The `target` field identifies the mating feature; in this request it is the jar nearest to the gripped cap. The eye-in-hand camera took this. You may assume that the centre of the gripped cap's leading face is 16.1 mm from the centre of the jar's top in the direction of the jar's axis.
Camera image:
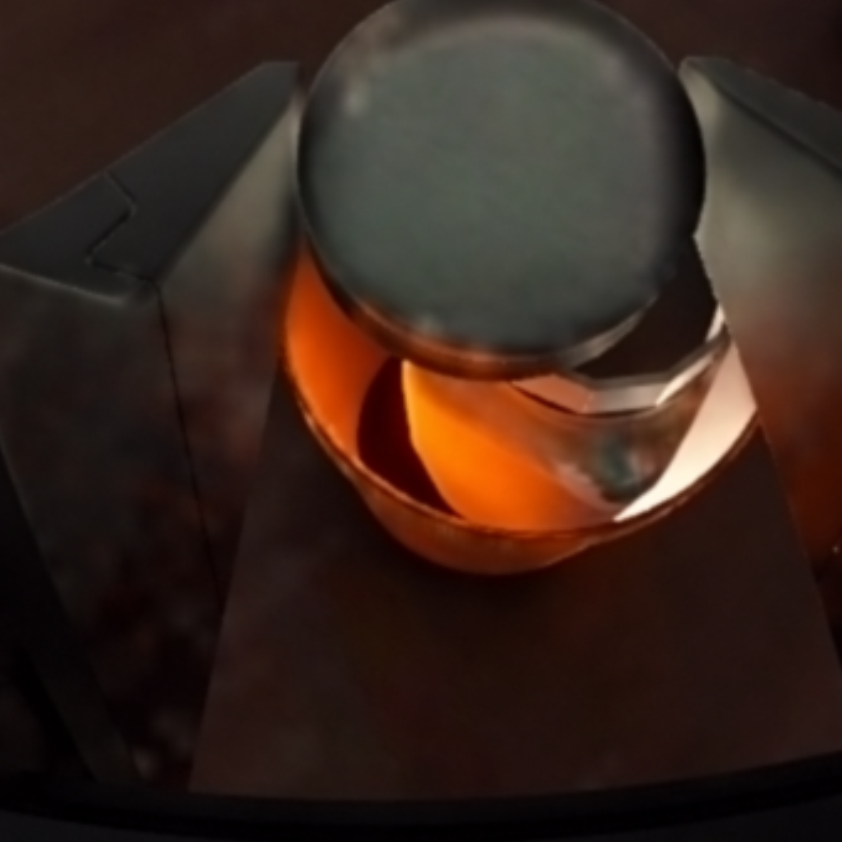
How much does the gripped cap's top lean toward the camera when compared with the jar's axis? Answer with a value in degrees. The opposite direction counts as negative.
8

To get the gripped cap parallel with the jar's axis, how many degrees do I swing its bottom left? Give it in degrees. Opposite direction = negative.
-3
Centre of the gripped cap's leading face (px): (493, 195)
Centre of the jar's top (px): (610, 256)
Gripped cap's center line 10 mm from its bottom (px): (503, 159)
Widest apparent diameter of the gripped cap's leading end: 379 px
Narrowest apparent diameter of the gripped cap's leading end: 349 px
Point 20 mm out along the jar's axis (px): (641, 174)
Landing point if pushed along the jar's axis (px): (483, 260)
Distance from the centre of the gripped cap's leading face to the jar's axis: 15.9 mm
